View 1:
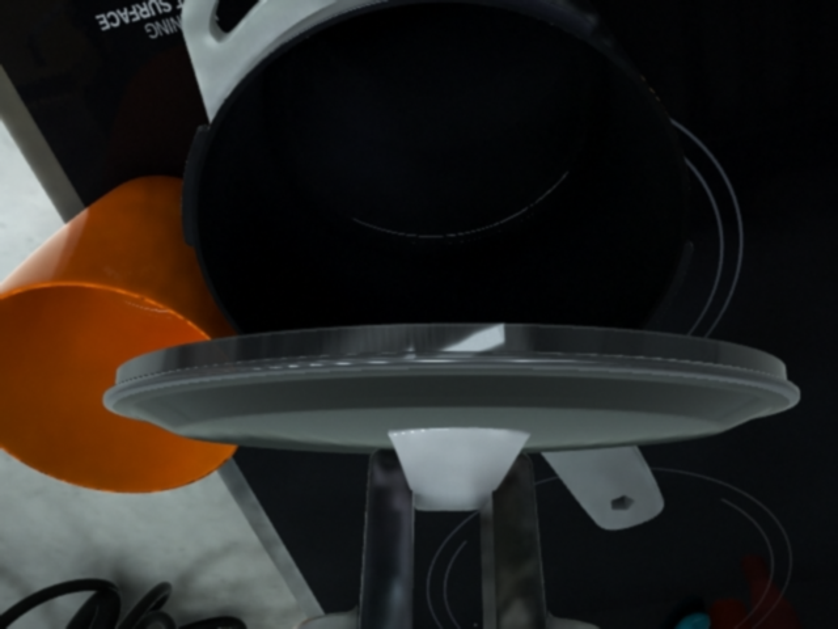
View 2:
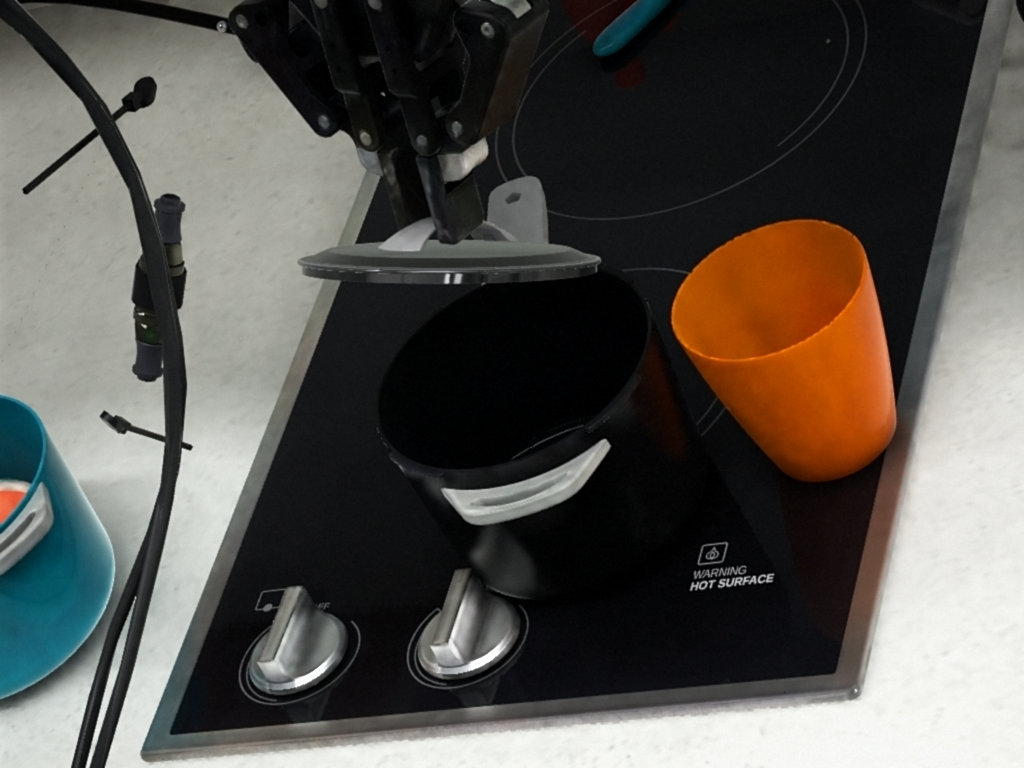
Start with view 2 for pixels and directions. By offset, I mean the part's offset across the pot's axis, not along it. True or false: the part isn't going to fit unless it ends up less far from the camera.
False

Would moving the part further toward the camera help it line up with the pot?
No

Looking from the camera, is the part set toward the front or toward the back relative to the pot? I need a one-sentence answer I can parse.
It is set toward the front.

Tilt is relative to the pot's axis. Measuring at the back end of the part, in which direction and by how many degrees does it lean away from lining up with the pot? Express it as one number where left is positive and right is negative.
-27°

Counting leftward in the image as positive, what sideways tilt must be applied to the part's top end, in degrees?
27°

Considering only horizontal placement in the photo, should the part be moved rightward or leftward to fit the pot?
It should be moved rightward.

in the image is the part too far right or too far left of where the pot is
too far left

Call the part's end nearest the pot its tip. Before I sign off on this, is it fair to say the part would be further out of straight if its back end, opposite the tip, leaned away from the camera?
Yes
